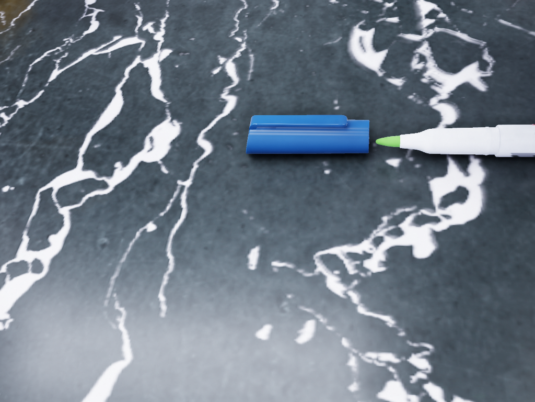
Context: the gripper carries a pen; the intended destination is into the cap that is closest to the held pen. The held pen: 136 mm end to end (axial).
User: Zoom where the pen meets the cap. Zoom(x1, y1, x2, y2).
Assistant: zoom(360, 70, 480, 190)
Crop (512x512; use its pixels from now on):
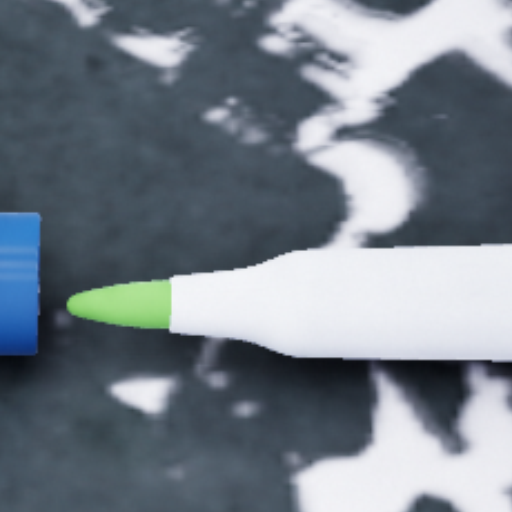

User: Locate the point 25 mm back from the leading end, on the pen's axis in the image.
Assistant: (410, 302)

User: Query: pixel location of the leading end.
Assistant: (66, 305)

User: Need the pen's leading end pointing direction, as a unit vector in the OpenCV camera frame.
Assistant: [-0.98, -0.01, 0.17]

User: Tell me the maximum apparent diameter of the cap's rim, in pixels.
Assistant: 121 px

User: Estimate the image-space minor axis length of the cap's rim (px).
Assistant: 1 px

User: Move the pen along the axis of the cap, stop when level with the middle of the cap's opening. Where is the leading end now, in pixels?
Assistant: (38, 305)

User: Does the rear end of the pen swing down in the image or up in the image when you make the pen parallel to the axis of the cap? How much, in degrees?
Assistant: down, 1 degree

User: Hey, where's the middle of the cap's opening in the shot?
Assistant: (38, 284)

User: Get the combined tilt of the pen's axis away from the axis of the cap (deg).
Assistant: 1 degree
